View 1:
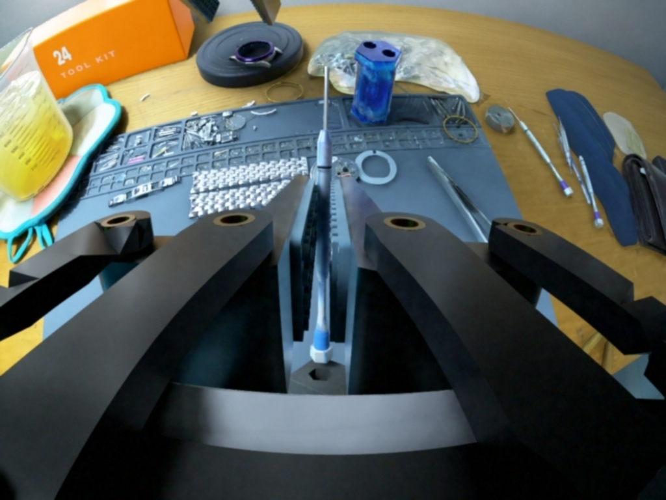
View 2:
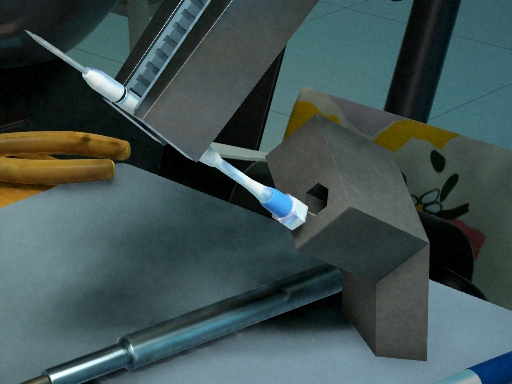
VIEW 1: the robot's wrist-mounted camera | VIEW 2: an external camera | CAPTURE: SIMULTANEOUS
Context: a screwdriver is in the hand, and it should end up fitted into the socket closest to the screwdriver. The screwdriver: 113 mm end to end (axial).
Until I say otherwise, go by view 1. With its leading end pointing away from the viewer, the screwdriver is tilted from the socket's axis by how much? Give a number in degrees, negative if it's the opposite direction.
8

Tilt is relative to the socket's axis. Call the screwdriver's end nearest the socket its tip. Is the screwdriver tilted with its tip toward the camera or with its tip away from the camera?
It's tilted 8° with its tip away from the camera.

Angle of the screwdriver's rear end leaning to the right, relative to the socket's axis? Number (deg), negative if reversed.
0

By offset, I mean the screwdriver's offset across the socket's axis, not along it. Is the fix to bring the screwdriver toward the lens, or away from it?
Toward the lens, 6.9 mm.
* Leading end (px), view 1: [321, 357]
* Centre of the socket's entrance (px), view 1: [320, 374]
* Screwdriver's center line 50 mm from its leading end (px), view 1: [323, 245]
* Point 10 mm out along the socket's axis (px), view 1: [321, 353]
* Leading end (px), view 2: [295, 215]
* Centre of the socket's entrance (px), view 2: [316, 199]
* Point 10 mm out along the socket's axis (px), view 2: [293, 189]
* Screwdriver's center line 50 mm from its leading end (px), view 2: [187, 141]
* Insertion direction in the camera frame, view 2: [0.68, 0.30, 0.67]
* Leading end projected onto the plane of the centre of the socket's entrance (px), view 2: [305, 220]
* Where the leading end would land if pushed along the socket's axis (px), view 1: [321, 365]
